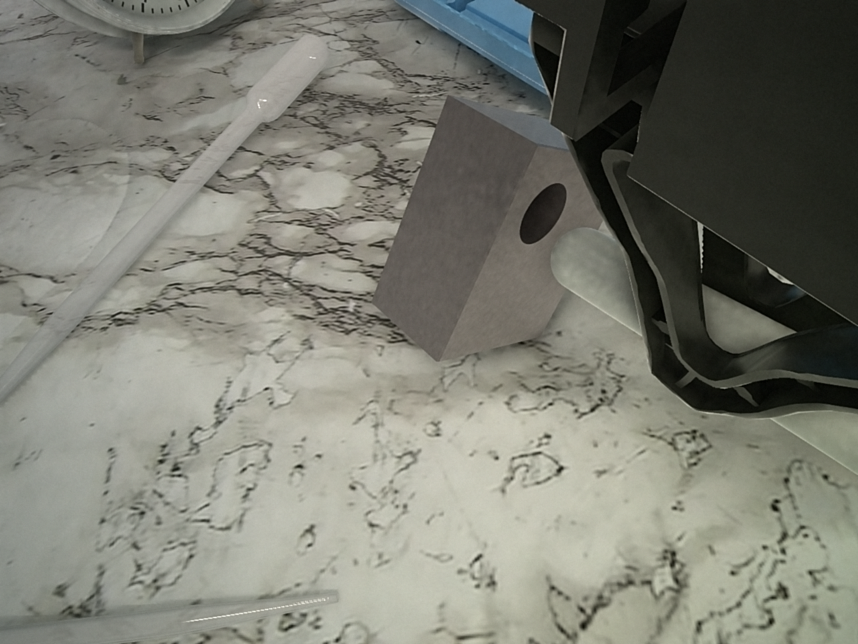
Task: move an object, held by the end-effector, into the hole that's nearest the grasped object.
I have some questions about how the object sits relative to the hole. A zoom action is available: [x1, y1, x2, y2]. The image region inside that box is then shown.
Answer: [460, 140, 770, 450]
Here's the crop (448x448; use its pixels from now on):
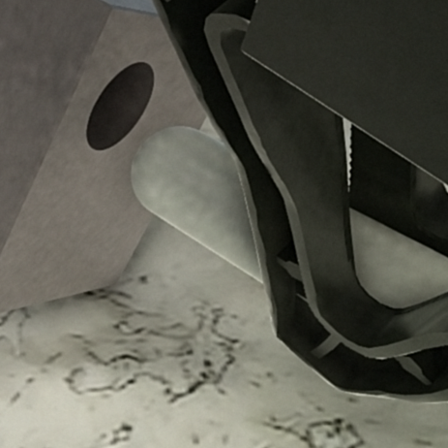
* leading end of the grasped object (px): [142, 152]
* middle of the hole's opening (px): [120, 107]
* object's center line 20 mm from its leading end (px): [254, 217]
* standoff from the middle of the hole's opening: 7 mm
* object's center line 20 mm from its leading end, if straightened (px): [251, 224]
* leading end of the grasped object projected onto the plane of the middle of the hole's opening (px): [110, 131]
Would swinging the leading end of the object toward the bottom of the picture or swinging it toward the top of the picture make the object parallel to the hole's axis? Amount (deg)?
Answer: up, 3°
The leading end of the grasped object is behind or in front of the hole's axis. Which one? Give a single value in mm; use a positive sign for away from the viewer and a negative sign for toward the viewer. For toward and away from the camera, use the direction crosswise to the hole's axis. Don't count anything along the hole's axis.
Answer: 2
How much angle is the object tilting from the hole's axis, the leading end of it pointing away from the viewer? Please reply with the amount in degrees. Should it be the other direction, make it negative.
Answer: 1
